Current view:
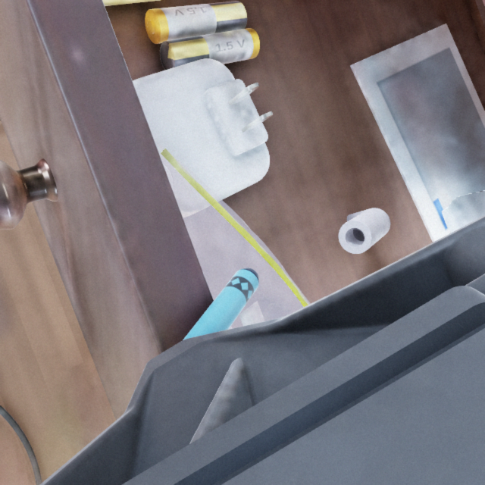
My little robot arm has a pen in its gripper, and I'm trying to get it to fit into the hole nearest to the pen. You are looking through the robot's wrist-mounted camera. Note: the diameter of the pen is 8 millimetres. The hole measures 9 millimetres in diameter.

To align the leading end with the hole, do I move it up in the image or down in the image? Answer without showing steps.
down
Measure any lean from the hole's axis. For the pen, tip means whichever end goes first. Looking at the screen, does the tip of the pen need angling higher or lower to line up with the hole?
Lower
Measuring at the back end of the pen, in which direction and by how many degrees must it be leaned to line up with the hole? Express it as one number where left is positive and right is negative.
+2°
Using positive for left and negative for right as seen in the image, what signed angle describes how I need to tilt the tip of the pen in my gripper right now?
-2°
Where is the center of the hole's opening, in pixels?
[354, 237]
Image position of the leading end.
[250, 274]
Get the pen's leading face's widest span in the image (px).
22
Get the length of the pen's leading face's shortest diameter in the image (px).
16
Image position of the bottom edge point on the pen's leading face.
[252, 283]
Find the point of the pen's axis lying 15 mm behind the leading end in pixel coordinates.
[228, 304]
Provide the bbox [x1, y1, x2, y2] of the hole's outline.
[345, 227, 364, 246]
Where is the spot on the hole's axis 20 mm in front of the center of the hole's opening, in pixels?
[340, 247]
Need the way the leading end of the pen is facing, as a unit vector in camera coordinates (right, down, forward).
[0.44, -0.53, 0.73]
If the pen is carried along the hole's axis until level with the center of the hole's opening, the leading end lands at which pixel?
[343, 220]
